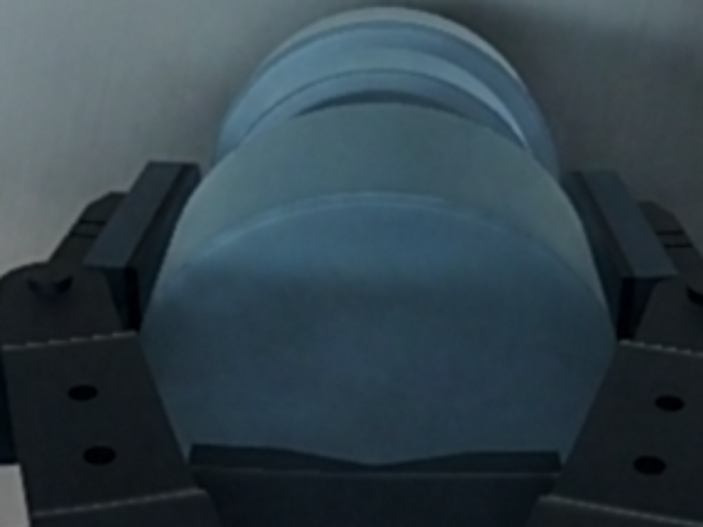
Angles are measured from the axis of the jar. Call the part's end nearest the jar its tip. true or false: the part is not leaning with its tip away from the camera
true

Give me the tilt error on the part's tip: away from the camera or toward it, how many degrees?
Toward the camera, 12°

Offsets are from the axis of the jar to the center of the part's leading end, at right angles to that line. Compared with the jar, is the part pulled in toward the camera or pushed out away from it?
Pushed out
